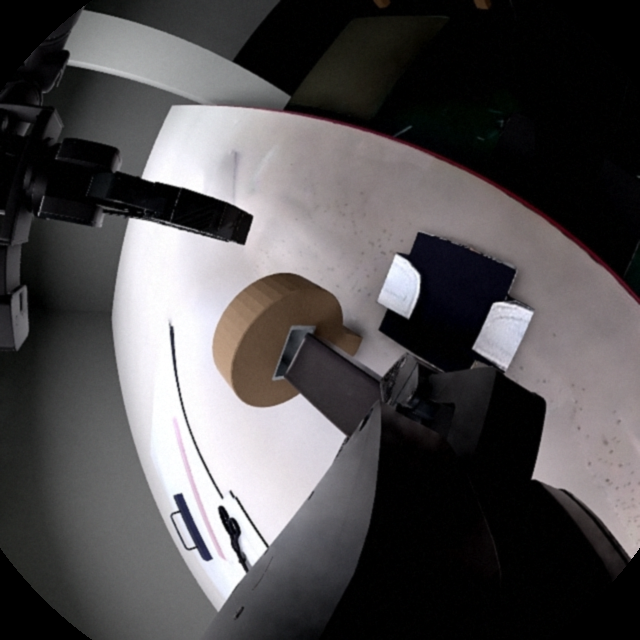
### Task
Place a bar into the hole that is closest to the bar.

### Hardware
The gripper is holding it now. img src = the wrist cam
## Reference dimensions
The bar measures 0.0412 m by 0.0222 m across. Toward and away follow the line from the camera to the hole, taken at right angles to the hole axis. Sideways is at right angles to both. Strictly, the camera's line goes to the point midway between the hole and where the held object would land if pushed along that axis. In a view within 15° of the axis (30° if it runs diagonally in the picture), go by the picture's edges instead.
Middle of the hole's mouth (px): (294, 353)
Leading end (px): (304, 357)
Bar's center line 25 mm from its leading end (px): (323, 373)
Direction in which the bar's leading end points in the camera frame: [-0.62, -0.39, 0.68]
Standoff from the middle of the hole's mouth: 4 mm
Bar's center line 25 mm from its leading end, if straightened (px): (325, 374)
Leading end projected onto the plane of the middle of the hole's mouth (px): (301, 354)
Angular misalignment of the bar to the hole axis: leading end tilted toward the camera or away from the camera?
Away
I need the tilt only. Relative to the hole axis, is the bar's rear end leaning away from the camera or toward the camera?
Toward
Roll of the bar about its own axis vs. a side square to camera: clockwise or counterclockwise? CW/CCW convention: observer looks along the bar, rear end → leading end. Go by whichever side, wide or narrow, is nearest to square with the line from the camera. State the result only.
Counterclockwise
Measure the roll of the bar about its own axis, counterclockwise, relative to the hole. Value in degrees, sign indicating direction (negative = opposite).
-13
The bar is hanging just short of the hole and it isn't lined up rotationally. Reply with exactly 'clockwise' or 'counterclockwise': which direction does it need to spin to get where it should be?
counterclockwise
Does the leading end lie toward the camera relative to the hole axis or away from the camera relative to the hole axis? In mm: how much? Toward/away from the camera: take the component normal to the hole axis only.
8 mm away
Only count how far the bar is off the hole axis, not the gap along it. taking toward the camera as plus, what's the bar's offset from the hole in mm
-8 mm
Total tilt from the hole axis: 7°
